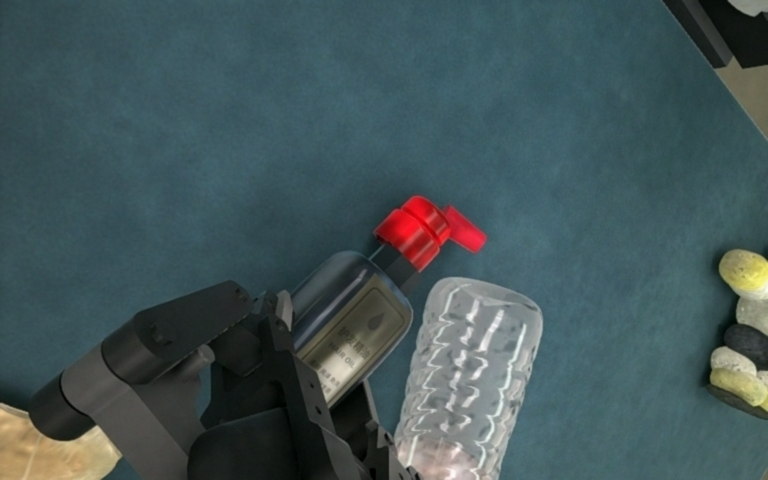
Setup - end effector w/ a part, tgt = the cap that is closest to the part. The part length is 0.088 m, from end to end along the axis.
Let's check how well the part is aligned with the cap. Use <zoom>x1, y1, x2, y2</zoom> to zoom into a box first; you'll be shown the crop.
<zoom>280, 180, 490, 390</zoom>
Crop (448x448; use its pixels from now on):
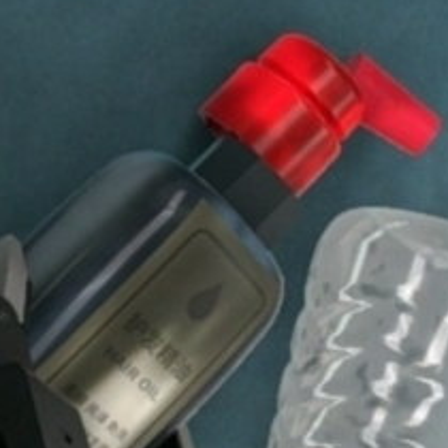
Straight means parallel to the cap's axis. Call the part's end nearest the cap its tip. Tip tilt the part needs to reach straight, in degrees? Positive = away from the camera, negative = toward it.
-4°
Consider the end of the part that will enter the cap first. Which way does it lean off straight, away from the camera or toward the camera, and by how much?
Away from the camera, 4°
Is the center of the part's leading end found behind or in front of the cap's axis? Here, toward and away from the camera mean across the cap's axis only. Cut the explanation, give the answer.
in front
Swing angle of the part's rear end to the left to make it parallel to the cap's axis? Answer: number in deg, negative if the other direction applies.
-1
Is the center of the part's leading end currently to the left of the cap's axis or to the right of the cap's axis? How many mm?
right, 5.7 mm
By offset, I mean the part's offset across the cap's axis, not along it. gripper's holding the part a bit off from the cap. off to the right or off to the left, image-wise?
to the right
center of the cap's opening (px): (245, 156)
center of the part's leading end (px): (262, 174)
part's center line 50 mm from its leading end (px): (100, 338)
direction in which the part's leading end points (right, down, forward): [0.70, -0.69, 0.20]
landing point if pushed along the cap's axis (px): (268, 168)
